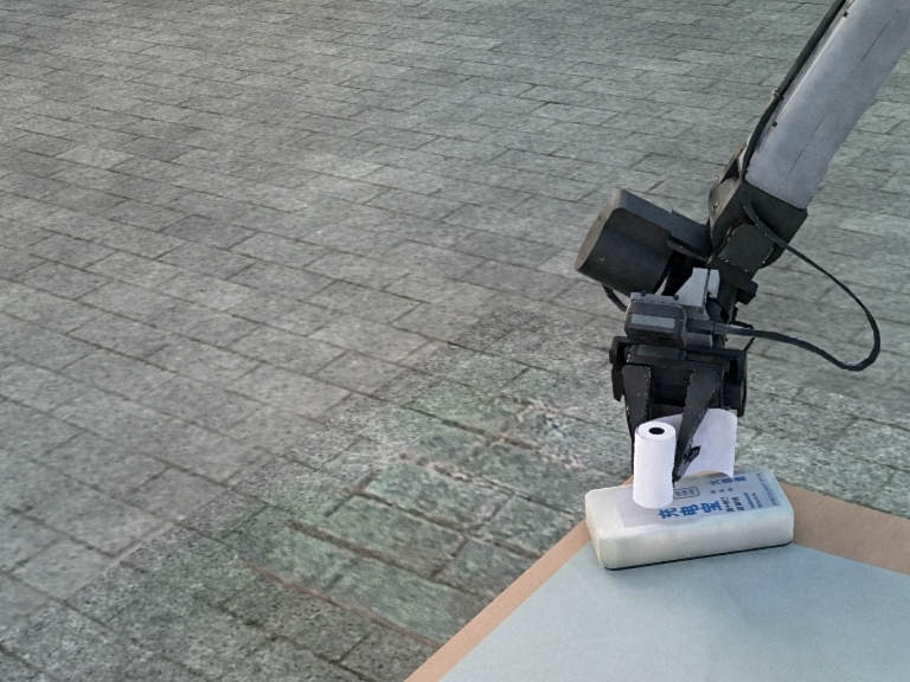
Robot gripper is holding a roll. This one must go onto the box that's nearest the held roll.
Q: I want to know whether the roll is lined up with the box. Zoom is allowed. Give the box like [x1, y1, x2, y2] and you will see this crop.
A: [460, 232, 910, 682]
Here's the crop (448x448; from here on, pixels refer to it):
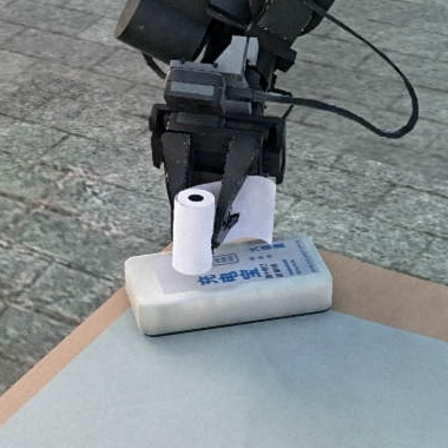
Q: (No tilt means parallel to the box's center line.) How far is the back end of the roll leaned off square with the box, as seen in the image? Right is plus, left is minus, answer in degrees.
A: 3°
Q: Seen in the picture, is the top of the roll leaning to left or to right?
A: right
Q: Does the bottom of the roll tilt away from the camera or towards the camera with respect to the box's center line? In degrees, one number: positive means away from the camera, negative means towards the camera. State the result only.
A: -2
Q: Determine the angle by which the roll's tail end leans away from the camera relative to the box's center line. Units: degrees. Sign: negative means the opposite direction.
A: 2
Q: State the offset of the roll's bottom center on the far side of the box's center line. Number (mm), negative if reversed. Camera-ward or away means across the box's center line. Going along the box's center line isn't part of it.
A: -2.2
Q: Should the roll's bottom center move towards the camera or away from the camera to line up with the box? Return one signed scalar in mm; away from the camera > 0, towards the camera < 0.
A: 2.2
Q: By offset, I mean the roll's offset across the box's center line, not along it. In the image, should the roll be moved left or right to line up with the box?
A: Right
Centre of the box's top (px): [226, 267]
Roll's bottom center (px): [219, 253]
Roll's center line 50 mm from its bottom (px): [221, 195]
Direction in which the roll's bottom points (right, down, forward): [0.03, 0.90, 0.44]
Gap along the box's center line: 13.7 mm
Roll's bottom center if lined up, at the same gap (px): [226, 252]
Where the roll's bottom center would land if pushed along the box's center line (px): [219, 269]
